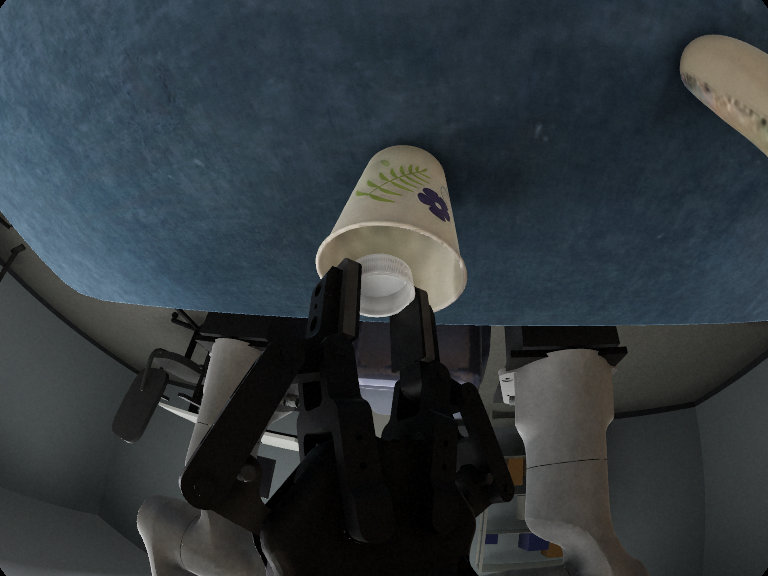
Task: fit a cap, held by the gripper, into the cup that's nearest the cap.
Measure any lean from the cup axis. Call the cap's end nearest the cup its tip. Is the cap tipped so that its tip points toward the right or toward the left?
Its tip points toward the left.
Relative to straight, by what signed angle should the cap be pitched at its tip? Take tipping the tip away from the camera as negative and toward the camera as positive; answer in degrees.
+5.3°
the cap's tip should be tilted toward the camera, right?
yes
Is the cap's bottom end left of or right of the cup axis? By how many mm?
left, 6.0 mm
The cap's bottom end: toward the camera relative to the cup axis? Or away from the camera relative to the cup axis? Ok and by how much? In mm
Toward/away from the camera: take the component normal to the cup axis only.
toward, 4.9 mm
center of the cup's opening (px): (390, 278)
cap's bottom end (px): (378, 275)
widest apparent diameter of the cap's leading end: 65 px
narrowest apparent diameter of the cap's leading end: 43 px
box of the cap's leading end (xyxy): [345, 251, 410, 295]
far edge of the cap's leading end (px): (375, 295)
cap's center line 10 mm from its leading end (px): (379, 291)
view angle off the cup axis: 52.9°
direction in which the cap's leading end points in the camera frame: [-0.06, -0.77, 0.64]
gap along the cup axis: 3.0 mm
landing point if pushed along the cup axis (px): (378, 270)
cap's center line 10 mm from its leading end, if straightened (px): (374, 292)
